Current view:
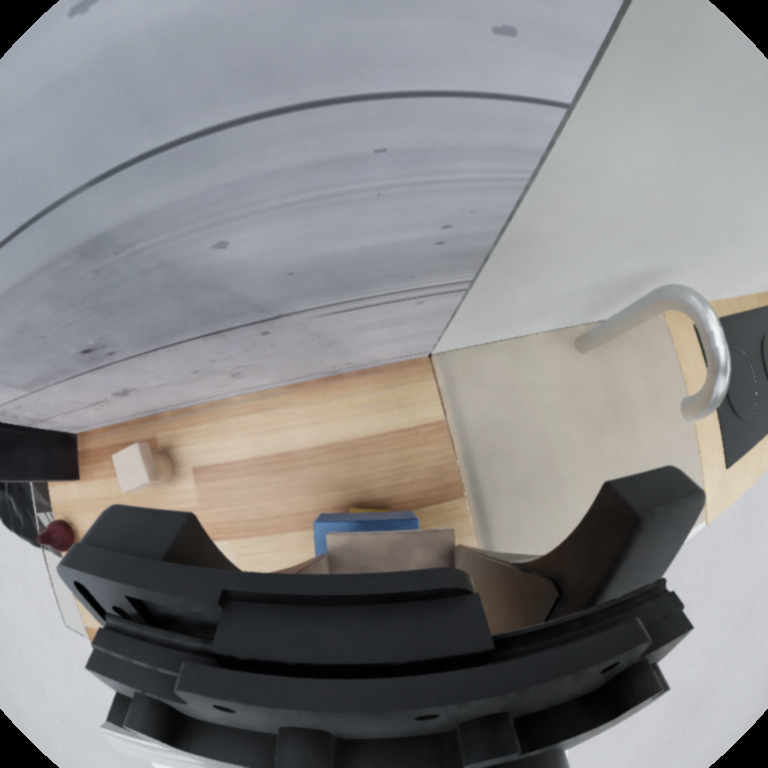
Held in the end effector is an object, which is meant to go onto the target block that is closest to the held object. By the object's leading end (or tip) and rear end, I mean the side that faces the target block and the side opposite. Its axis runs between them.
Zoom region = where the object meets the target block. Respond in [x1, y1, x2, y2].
[210, 400, 480, 670]
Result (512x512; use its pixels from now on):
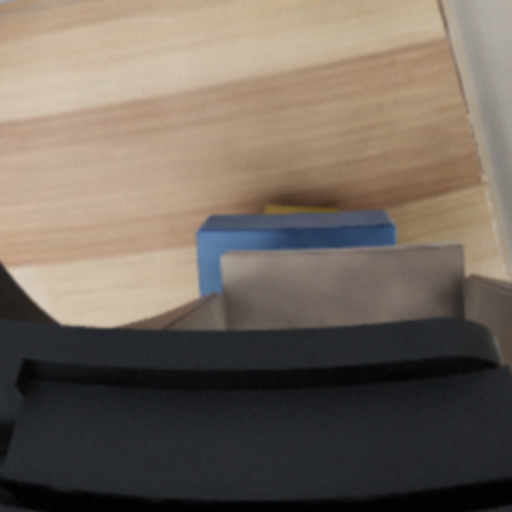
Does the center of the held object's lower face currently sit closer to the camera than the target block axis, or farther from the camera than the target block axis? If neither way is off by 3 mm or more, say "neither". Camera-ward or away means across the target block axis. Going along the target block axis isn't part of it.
neither
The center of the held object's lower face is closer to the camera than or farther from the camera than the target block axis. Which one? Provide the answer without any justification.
farther
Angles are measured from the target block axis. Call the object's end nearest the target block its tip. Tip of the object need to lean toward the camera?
Yes
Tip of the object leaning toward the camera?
No
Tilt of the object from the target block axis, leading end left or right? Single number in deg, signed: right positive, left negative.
0
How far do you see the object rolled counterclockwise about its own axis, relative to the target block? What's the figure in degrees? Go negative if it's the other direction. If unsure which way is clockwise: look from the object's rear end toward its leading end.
0
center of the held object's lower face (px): (343, 300)
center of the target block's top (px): (297, 274)
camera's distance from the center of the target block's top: 19.7 cm
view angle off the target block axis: 16 degrees
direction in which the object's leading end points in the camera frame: [-0.02, 0.36, 0.93]
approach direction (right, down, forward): [-0.04, 0.19, 0.98]
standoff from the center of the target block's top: 21.0 mm
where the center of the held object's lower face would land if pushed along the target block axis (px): (339, 278)
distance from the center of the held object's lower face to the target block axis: 12.2 mm
